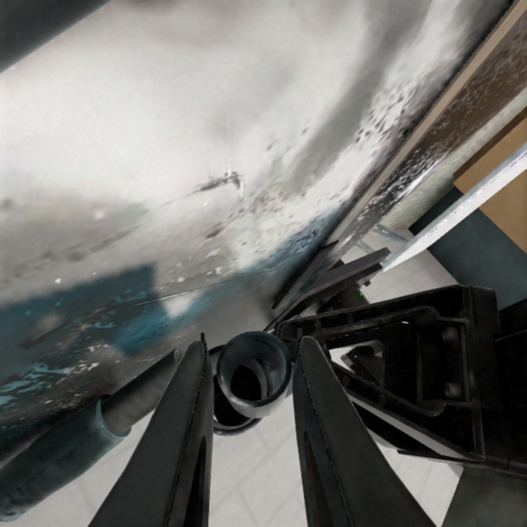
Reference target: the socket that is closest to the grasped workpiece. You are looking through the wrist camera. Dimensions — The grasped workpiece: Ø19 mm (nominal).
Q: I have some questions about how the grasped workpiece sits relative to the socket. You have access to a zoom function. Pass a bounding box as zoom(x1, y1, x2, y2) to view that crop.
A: zoom(150, 310, 350, 510)
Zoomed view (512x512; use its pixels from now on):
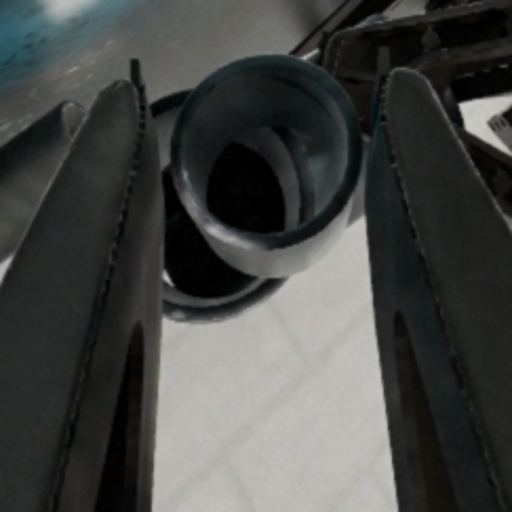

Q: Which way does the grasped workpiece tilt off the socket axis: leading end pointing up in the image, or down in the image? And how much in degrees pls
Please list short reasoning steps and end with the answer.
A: Leading end at (273, 193)
20 mm back along its center line: (267, 154)
If it were straight, that would be at (283, 175)
The difference has a component of 20.4 px up in the image
At about 10.29 px/mm, that's 20.4 / 10.29 = 2.0 mm
Its tail end leans asin(2.0 / 20) = 6° that way, so its leading end points down in the image
=> Down, 6°

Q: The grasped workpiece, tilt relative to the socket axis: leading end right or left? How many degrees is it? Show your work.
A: Leading end at (273, 193)
20 mm back along its center line: (267, 154)
If it were straight, that would be at (283, 175)
The difference has a component of 15.9 px left
At about 9.83 px/mm, that's 15.9 / 9.83 = 1.6 mm
Its tail end leans asin(1.6 / 20) = 5° that way, so its leading end points right
=> Right, 5°

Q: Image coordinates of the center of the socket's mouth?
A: (204, 199)

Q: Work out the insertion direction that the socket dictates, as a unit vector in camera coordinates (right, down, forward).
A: [-0.07, 0.42, 0.91]

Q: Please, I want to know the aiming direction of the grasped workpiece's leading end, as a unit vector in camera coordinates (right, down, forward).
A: [0.01, 0.51, 0.86]

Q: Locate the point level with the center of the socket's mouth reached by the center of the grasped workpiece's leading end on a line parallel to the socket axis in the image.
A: (272, 196)
